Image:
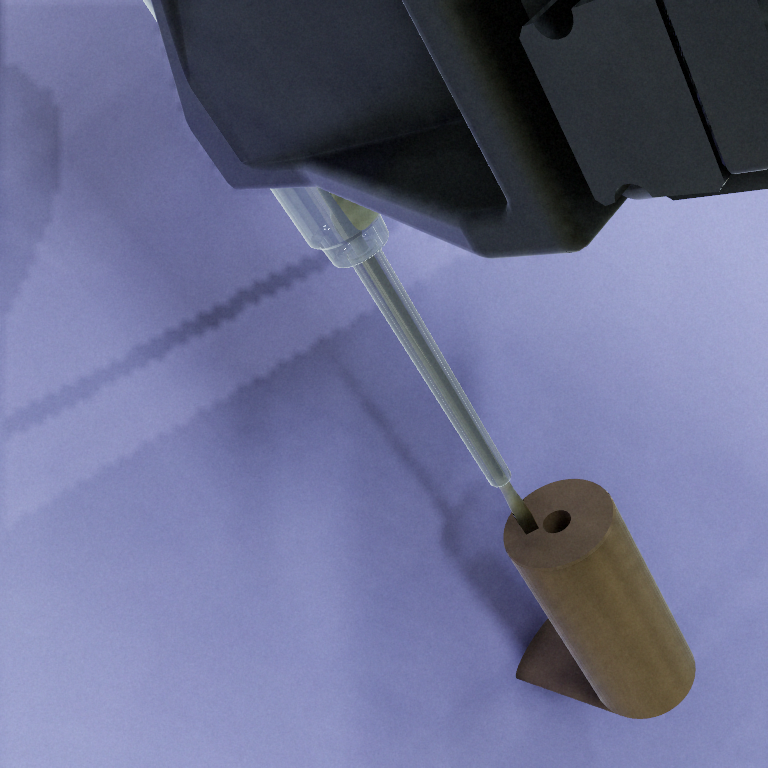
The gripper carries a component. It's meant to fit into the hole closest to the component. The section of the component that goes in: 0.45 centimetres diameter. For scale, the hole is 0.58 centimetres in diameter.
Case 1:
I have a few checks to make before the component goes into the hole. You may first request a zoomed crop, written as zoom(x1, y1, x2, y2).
zoom(430, 390, 640, 600)
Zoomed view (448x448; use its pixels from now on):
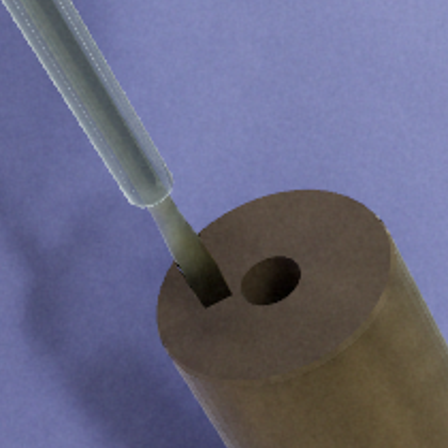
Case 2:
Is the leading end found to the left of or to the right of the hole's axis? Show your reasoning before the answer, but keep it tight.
Leading end at [218, 300], hole at [270, 280]
Gap along the axis ≈ 1.8 mm
Pushed straight in, it lands at [226, 313]
Its miss has a component of 54.7 px to the left
Scale that way ≈ 11.12 px/mm
Offset = 54.7 / 11.12 = 4.9 mm
Answer: Left
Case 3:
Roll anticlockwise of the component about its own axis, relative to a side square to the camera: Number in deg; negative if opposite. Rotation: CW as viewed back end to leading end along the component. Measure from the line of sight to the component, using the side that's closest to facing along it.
-6
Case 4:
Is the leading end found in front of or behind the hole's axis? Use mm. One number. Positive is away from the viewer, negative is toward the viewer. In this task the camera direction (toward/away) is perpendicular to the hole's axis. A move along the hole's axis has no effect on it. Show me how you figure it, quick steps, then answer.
Leading end at [218, 300], hole at [270, 280]
Gap along the axis ≈ 1.8 mm
Pushed straight in, it lands at [226, 313]
Its miss has a component of 6.7 px toward the viewer
Scale that way ≈ 7.72 px/mm
Offset = 6.7 / 7.72 = 0.9 mm
Answer: -0.9
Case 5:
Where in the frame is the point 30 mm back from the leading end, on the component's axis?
[72, 60]
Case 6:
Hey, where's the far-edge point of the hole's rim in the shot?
[259, 262]
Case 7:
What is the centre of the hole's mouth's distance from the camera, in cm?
16.7 cm
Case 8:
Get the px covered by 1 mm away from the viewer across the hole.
7.7
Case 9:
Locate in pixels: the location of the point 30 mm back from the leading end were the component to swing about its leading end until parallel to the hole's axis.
[73, 60]
